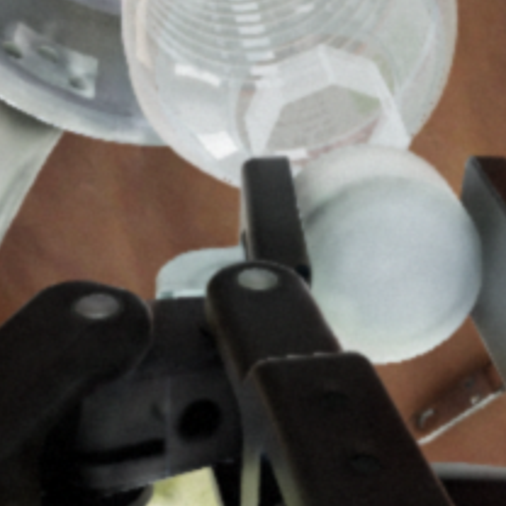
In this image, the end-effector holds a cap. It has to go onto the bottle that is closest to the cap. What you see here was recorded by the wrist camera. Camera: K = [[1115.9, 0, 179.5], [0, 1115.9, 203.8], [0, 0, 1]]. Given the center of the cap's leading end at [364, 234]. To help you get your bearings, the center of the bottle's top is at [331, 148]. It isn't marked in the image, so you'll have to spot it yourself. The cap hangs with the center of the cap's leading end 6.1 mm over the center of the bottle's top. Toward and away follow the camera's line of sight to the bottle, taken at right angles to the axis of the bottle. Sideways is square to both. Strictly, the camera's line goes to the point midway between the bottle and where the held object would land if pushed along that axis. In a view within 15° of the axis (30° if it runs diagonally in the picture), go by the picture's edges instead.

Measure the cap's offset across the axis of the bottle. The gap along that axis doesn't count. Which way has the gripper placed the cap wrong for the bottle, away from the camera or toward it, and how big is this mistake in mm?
Away from the camera, 13.1 mm.

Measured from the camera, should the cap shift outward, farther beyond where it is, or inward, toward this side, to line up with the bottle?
Inward

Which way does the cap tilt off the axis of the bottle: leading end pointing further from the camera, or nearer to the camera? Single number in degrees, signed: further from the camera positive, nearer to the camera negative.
11

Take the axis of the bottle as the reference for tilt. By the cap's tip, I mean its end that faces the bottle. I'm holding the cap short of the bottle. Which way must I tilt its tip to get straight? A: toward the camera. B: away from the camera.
A
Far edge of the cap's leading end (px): [395, 314]
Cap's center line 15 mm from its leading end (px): [381, 270]
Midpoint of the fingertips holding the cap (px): [365, 211]
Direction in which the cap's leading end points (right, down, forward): [-0.01, -0.33, 0.95]
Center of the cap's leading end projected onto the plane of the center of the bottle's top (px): [356, 214]
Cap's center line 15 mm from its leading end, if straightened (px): [384, 287]
